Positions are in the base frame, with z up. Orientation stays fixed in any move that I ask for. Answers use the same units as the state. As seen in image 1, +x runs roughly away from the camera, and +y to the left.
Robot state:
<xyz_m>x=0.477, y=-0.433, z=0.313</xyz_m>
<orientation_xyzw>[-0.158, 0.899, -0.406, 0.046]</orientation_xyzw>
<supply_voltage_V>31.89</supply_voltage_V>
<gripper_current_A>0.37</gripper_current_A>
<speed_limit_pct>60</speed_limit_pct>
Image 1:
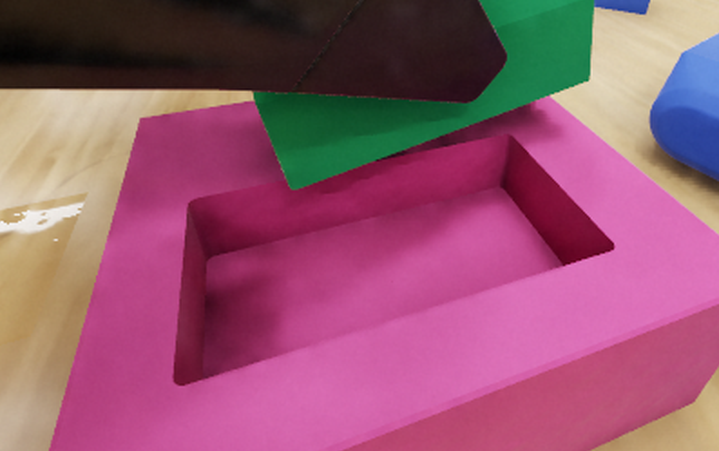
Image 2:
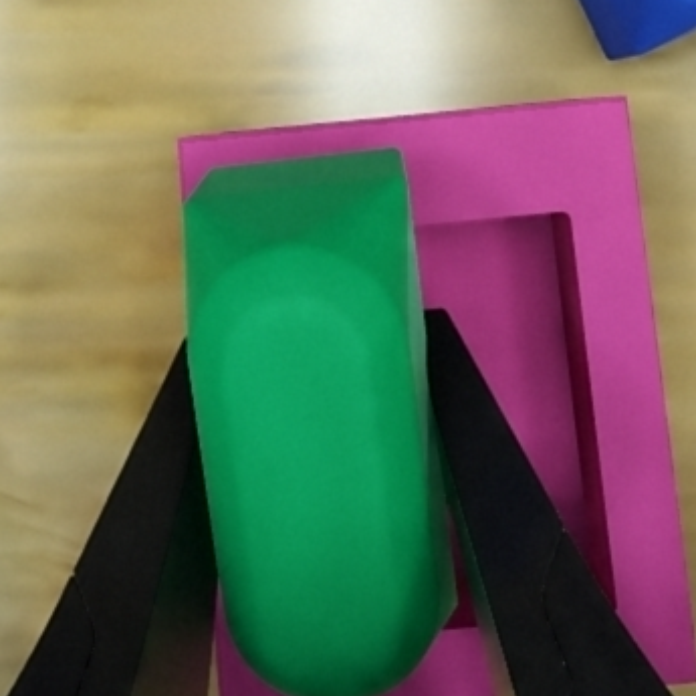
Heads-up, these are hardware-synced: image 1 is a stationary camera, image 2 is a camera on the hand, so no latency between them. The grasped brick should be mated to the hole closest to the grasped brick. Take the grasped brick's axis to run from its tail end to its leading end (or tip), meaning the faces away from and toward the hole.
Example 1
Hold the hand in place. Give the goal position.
x=0.477, y=-0.433, z=0.313
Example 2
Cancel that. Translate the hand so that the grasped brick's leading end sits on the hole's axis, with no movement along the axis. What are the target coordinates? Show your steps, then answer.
Now at x=0.477, y=-0.433, z=0.313
Move by x=-0.030, y=0.007, z=0.000
x: 0.477 - 0.030 = 0.447
y: -0.433 + 0.007 = -0.426
z: 0.313 + 0.000 = 0.313
Answer: x=0.447, y=-0.426, z=0.313
